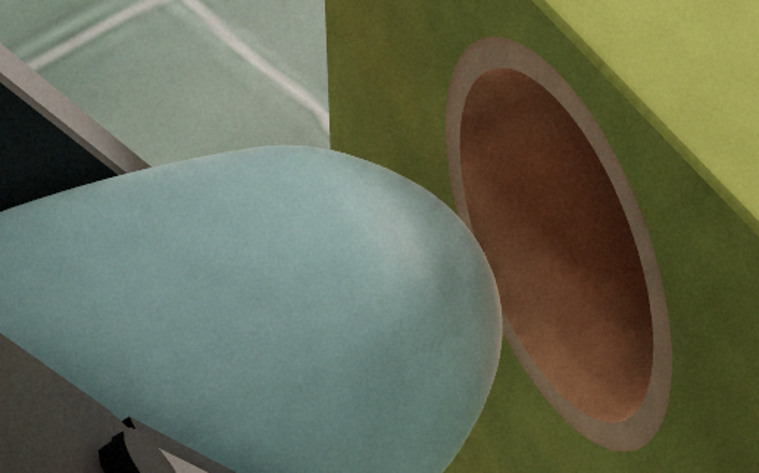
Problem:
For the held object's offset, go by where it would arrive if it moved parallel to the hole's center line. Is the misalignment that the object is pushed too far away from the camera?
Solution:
No

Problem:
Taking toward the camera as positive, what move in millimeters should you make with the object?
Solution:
-3 mm
